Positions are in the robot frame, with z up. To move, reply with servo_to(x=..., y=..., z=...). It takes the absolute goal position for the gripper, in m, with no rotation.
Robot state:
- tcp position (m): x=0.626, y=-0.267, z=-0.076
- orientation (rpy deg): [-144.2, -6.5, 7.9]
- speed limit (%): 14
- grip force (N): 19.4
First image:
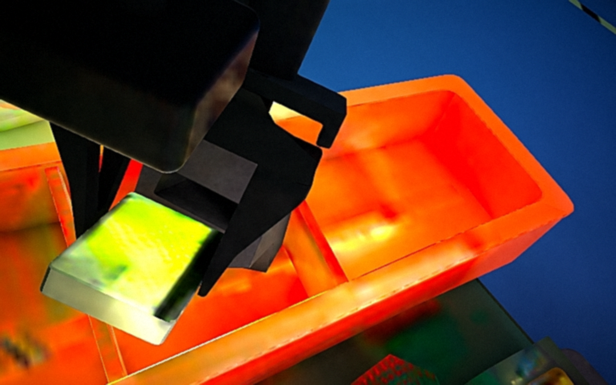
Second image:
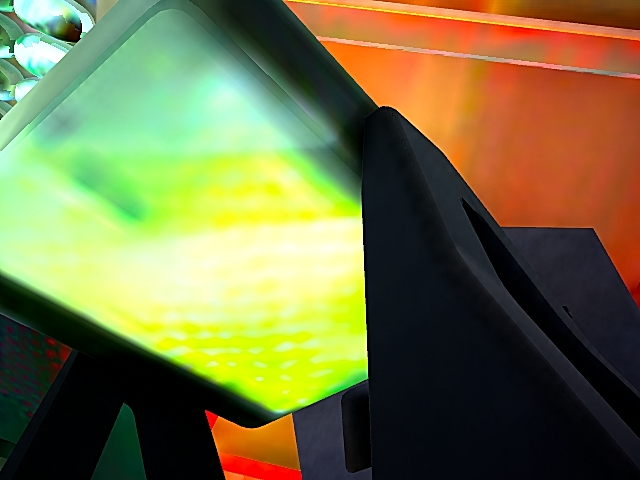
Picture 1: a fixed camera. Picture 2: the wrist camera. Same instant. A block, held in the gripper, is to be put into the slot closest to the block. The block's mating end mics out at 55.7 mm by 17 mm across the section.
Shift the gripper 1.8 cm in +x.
servo_to(x=0.644, y=-0.267, z=-0.076)
